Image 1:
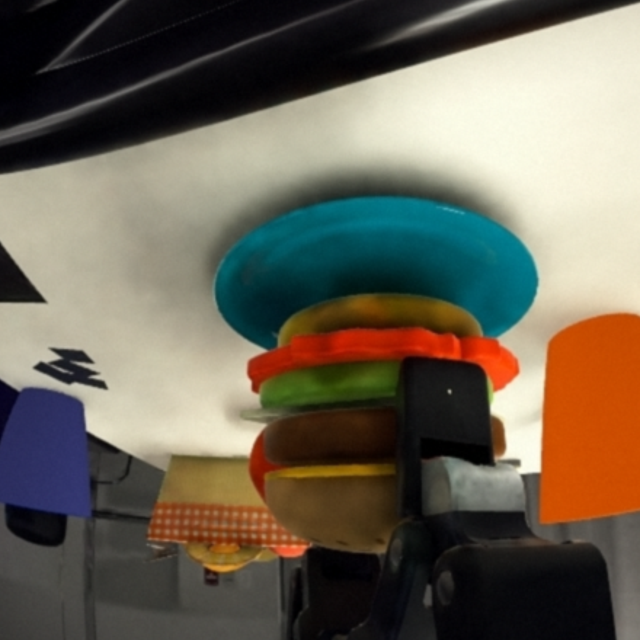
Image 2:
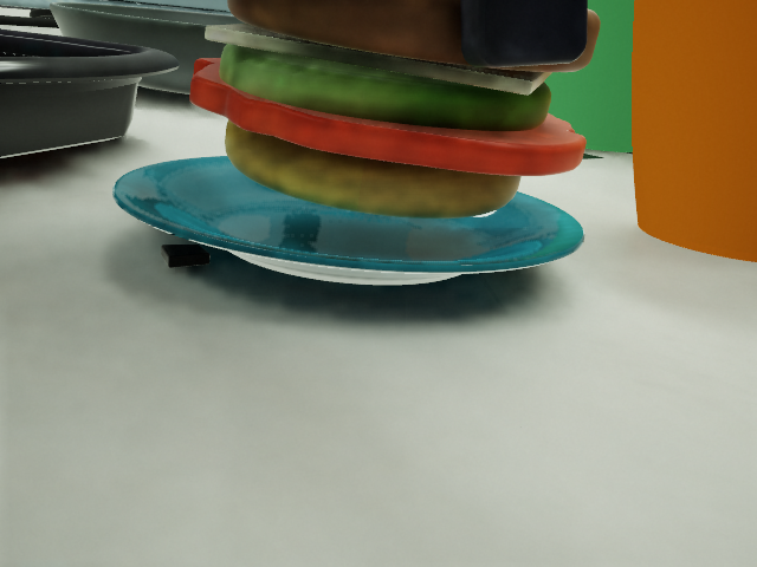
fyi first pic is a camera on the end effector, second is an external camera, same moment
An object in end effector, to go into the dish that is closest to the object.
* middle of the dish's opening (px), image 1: (378, 310)
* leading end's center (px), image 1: (380, 330)
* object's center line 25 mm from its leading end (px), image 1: (382, 410)
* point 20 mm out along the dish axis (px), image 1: (380, 372)
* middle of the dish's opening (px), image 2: (351, 198)
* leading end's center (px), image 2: (370, 179)
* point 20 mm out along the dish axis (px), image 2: (360, 105)
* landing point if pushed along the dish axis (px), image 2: (368, 201)
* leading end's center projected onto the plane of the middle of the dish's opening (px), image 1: (379, 316)

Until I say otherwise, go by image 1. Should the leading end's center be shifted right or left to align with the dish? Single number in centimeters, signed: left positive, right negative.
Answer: 0.05

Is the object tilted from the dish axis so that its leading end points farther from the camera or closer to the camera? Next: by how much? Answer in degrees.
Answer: 4.3° closer

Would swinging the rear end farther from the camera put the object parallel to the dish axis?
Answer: no

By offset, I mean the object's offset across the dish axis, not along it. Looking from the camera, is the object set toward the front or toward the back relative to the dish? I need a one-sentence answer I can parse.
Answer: It is set toward the back.
